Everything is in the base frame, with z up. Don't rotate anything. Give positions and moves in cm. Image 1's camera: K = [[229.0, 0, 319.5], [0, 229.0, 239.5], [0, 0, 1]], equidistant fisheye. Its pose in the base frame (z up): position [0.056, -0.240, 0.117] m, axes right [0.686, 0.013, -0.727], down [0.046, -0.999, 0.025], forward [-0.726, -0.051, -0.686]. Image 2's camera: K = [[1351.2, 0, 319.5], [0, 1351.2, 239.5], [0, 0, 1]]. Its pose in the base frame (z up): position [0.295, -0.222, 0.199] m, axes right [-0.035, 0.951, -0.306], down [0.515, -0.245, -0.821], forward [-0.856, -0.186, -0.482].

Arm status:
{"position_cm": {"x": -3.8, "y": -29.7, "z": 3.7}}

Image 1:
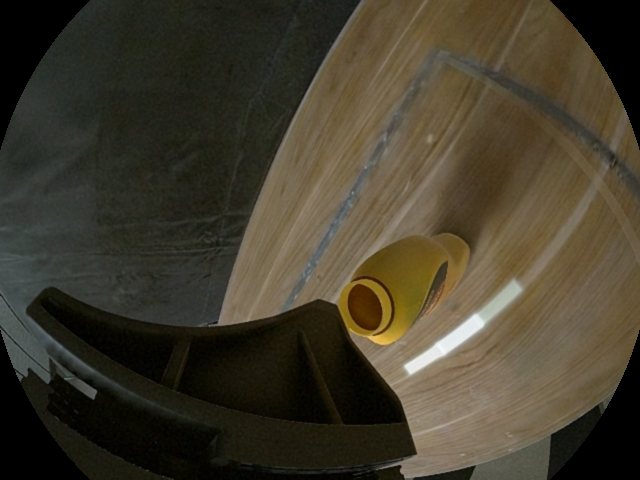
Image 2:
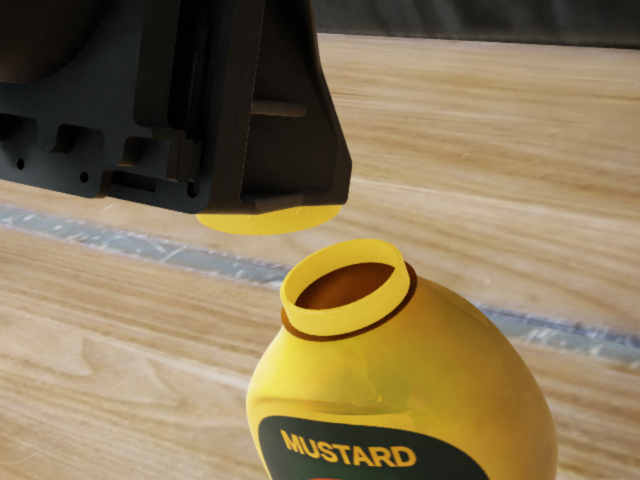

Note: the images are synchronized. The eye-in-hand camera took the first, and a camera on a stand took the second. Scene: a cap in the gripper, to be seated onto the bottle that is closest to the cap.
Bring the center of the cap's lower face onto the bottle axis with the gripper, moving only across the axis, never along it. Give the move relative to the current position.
{"x": 0.6, "y": 1.4, "z": 0.0}
